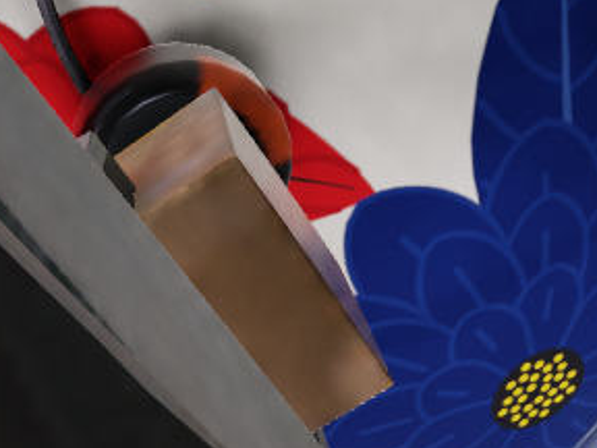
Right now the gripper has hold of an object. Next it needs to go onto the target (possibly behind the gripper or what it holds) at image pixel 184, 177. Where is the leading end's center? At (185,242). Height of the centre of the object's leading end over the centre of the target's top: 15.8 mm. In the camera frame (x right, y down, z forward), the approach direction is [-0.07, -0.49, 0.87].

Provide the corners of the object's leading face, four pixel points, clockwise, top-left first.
(26,219), (214,85), (339,264), (160,376)
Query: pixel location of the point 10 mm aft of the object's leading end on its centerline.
(186,258)
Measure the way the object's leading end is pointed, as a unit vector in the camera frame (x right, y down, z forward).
[0.05, -0.38, 0.93]
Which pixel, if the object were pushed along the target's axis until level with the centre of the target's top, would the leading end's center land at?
(178,213)
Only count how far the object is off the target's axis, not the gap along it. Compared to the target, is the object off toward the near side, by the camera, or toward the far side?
Toward the far side, 10.2 mm.
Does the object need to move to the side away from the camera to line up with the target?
No
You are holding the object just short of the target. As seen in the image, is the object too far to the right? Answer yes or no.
No
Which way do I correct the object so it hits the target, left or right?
right
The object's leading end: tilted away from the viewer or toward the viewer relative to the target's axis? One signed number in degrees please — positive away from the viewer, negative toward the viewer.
9
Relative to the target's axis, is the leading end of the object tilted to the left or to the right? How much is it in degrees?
4° right
